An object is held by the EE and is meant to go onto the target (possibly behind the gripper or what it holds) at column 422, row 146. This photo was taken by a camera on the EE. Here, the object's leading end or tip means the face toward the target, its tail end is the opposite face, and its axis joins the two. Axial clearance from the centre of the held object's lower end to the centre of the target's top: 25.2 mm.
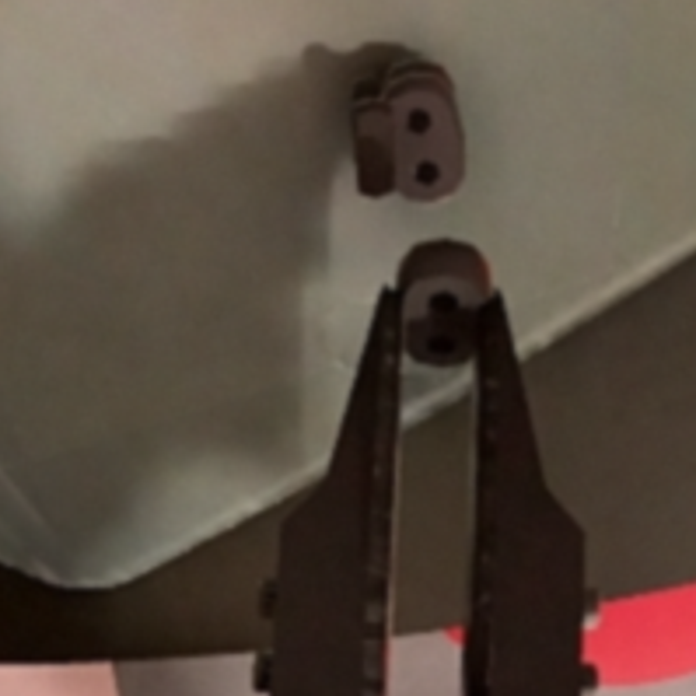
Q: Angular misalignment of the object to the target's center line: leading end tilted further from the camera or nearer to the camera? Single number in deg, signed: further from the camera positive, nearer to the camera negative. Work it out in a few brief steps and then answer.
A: If it were straight, the object would be seen about 28° from end-on
It's seen about 47° from end-on
Its tail end leans 47 - 28 = 19° further from the camera, so its leading end points nearer to the camera
Answer: -19
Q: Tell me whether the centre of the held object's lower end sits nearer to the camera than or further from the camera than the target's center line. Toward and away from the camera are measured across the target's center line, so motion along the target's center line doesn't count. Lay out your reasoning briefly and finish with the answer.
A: Leading end at (443, 286), target at (422, 146)
Gap along the axis ≈ 25.2 mm
Pushed straight on, it lands at (442, 215)
Its miss has a component of 68.9 px further from the camera
Scale that way ≈ 5.67 px/mm
Offset = 68.9 / 5.67 = 12.2 mm
Answer: further
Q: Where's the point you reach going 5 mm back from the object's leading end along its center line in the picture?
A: (442, 312)
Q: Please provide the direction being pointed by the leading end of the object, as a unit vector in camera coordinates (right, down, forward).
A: [0.07, -0.67, 0.74]
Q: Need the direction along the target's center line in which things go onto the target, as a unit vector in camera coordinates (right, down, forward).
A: [0.06, -0.39, 0.92]
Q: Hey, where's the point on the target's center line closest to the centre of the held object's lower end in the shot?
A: (420, 208)
